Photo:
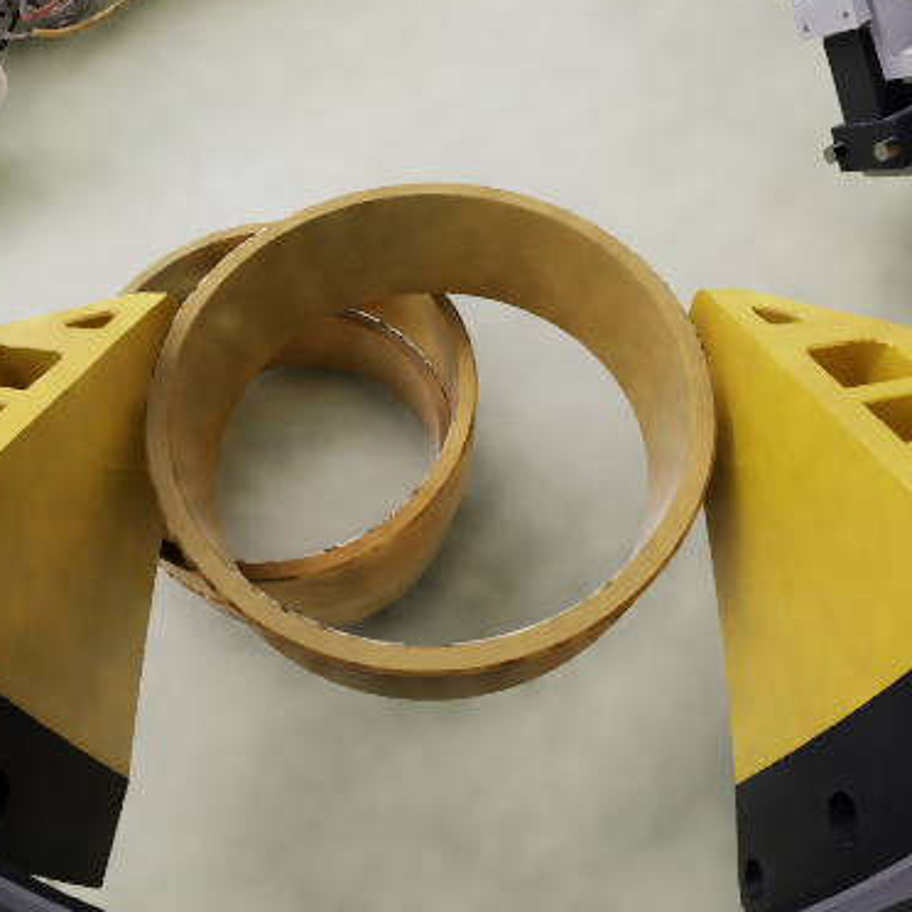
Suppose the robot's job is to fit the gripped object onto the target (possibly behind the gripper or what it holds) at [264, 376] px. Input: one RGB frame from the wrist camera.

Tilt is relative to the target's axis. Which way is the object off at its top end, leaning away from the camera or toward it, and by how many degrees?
Away from the camera, 3°
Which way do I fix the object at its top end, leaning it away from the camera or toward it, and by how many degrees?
Toward the camera, 3°
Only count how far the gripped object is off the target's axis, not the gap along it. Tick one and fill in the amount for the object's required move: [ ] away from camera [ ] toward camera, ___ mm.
Away from camera, 23.5 mm
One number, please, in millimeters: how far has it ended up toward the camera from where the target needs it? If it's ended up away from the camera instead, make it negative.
+23.5 mm
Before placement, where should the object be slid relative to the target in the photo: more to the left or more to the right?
It should be slid more to the left.
